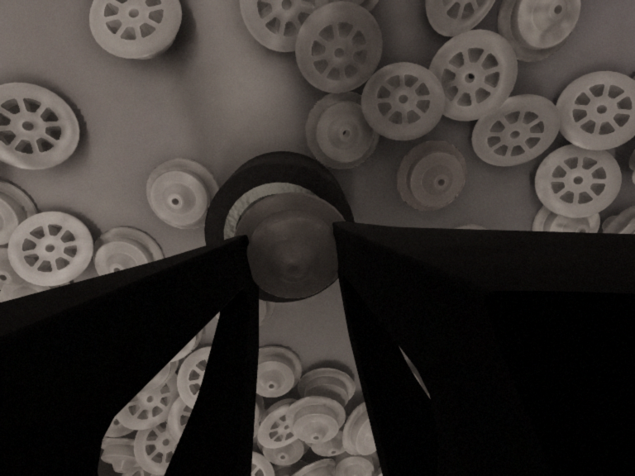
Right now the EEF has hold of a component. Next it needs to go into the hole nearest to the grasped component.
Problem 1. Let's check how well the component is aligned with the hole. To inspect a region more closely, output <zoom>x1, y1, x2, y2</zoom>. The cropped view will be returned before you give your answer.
<zoom>170, 70, 460, 360</zoom>
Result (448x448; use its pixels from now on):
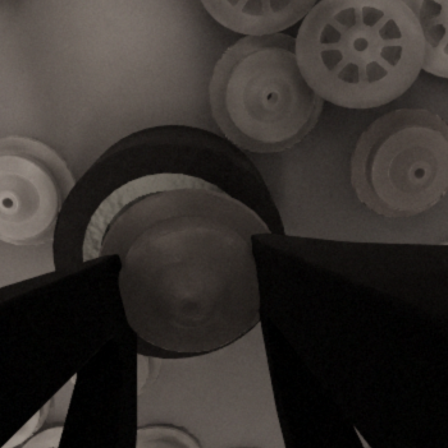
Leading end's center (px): (190, 271)
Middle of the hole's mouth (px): (171, 259)
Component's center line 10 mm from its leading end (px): (191, 304)
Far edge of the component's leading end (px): (181, 345)
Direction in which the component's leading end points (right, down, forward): [-0.07, -0.45, 0.89]
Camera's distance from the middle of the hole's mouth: 12.3 cm
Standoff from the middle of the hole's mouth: 33.9 mm
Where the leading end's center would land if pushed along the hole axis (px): (192, 211)
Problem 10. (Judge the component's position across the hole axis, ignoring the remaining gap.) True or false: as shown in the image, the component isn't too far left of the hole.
True
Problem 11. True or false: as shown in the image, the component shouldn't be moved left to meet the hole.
False
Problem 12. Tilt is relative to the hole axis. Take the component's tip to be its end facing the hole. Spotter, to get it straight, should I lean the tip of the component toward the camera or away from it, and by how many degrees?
Away from the camera, 5°
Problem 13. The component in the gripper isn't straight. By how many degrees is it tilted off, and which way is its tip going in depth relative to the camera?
5°, tip toward the camera
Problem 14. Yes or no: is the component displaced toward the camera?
Yes
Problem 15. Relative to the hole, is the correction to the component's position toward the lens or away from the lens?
Away from the lens
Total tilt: 6°
